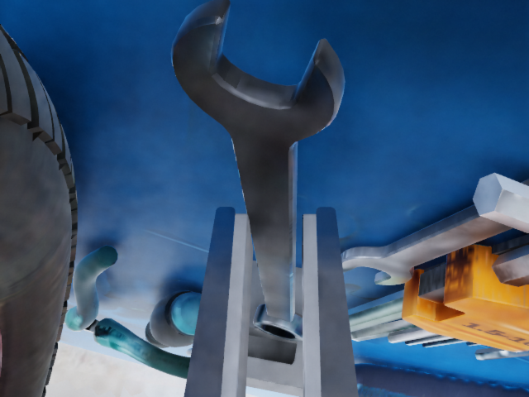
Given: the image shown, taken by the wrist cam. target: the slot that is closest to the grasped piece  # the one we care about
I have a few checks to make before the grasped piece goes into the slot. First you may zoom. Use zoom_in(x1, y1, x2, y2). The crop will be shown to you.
zoom_in(170, 207, 360, 397)
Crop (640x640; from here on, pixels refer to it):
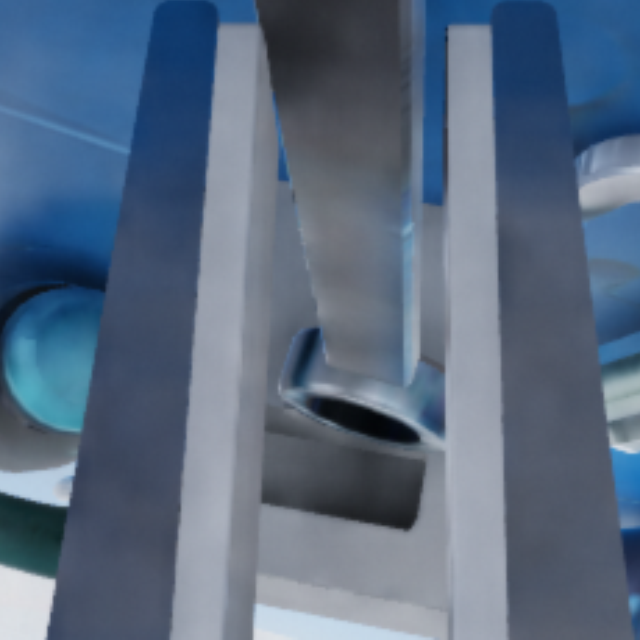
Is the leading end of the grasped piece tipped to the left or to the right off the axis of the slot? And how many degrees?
Left, 1°
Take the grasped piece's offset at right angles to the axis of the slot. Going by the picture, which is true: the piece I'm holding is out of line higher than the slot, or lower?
higher
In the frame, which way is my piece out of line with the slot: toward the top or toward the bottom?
top
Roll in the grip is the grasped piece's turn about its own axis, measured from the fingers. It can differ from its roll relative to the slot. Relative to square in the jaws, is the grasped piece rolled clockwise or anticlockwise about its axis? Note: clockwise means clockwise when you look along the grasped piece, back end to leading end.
Clockwise
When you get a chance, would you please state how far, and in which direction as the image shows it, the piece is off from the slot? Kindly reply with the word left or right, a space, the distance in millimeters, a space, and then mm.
right 7.3 mm
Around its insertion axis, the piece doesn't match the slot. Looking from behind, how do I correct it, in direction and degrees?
Counter-clockwise by 6°
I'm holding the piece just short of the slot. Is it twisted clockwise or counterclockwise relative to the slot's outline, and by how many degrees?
Clockwise, 6 degrees.
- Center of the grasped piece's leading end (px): [376, 412]
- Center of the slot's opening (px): [319, 463]
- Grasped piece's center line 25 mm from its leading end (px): [369, 359]
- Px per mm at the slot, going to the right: 8.0
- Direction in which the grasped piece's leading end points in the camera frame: [0.06, 0.46, 0.89]
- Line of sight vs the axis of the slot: 12°
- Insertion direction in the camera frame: [0.08, 0.45, 0.89]
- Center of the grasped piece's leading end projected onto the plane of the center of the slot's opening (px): [377, 420]
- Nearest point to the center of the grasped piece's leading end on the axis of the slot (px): [317, 455]
